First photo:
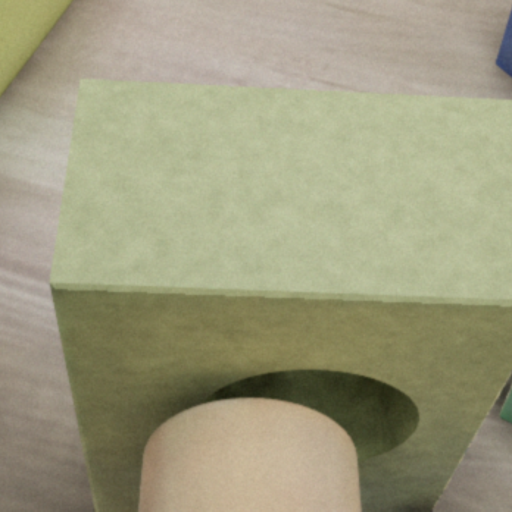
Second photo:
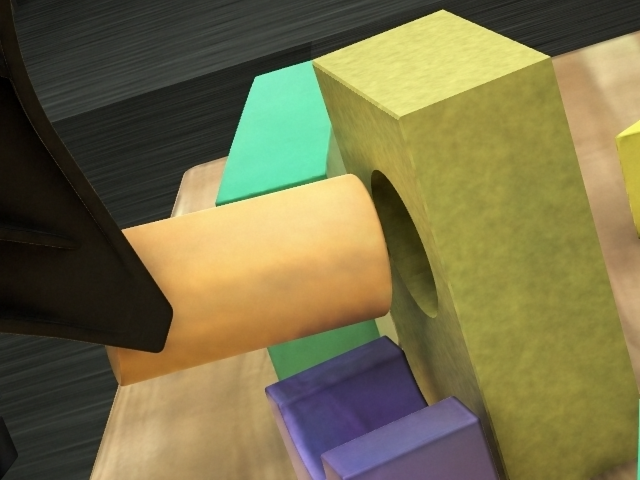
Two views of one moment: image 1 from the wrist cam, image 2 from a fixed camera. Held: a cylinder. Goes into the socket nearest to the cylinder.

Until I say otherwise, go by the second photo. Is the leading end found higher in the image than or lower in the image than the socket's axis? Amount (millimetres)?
Higher, 3.5 mm

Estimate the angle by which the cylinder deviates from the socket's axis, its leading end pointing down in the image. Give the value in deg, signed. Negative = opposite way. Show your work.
Leading end at [368, 244]
50 mm back along its center line: [192, 287]
If it were straight, that would be at [200, 313]
The difference has a component of 27.0 px up in the image
At about 3.73 px/mm, that's 27.0 / 3.73 = 7.2 mm
Its back end leans asin(7.2 / 50) = 8° that way, so its leading end points down in the image
Final answer: 8

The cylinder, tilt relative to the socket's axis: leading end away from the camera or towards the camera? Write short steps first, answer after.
If it were straight, the cylinder would be seen about 79° from end-on
It's seen about 76° from end-on
Its back end leans 79 - 76 = 3° towards the camera, so its leading end points away from the camera
Final answer: Away

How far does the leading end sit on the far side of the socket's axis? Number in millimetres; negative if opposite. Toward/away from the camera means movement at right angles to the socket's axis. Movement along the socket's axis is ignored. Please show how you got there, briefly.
The second photo: leading end at [368, 244], socket at [403, 244]
The first photo: leading end at [249, 458], socket at [305, 423]
Let g be the gap along the axis, d the offset away from the second photo's camera, and s the offset downward in the second photo
s ≈ -3.5 mm
In the second photo it looks 8.9 mm out along the axis: 0.98 g + 0.22 d = 8.9
In the first photo it looks -10.3 mm across the axis (right is positive): -0.96 d + 0.28 s = -10.3
Solving: g = 6.9 mm, d = 9.7 mm
Final answer: 9.7

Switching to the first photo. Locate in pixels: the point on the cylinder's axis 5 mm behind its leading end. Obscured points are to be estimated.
[249, 483]

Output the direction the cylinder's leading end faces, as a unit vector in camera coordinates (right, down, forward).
[0.00, -0.71, 0.70]

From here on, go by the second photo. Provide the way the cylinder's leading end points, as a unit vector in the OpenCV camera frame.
[0.95, -0.23, 0.22]

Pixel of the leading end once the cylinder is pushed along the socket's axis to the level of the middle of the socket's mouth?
[391, 235]

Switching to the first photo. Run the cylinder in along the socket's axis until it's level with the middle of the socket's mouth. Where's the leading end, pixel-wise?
[249, 422]

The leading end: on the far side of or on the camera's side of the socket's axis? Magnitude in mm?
Camera's side, 0.3 mm
